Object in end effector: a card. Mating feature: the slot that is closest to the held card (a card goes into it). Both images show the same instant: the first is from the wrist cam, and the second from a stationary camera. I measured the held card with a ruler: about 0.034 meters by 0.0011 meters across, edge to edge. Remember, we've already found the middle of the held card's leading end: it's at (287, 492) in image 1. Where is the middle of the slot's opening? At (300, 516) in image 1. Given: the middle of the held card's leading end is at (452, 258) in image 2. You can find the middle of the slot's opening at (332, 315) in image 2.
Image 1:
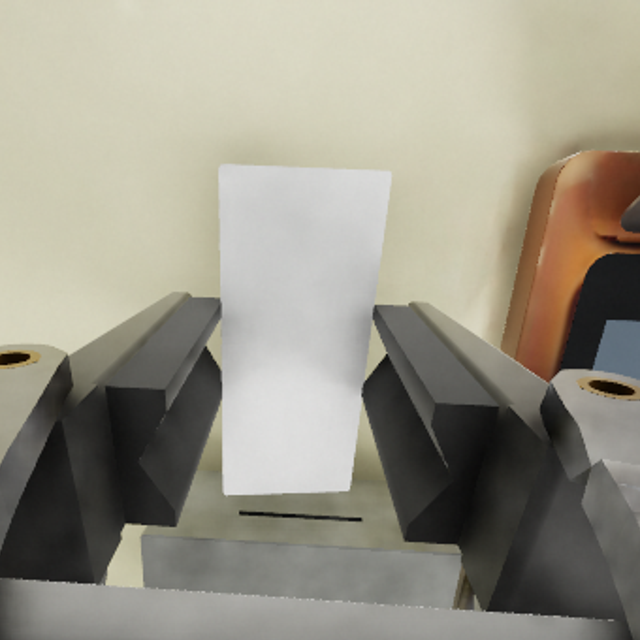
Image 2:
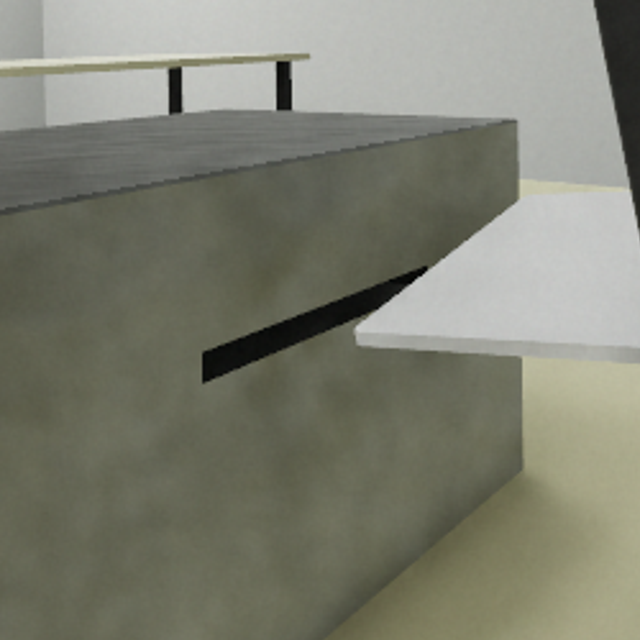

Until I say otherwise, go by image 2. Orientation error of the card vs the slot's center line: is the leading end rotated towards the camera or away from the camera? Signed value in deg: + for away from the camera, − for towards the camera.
+2.0

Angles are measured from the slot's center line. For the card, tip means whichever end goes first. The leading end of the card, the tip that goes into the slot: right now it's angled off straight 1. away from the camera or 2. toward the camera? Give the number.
1

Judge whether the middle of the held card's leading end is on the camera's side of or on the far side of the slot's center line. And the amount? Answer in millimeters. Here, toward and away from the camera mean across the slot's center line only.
2.5 mm to the far side

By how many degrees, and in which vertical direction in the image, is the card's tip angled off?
6.2° down

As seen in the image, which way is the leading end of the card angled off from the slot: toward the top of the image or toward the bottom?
bottom

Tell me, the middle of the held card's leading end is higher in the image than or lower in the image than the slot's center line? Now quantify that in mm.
6.5 mm higher

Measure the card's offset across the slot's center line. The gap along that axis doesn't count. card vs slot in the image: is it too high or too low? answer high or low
high

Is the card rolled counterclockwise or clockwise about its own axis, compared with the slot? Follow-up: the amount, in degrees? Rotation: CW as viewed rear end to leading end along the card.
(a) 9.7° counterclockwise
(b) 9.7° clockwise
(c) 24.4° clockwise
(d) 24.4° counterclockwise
a
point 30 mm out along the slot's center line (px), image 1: (307, 415)
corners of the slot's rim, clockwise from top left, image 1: (239, 510), (361, 517), (363, 522), (238, 514)
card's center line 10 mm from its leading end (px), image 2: (560, 258)
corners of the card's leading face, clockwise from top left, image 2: (350, 331), (526, 194), (528, 205), (353, 345)
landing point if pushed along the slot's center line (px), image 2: (356, 246)
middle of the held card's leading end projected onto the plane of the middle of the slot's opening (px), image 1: (285, 525)
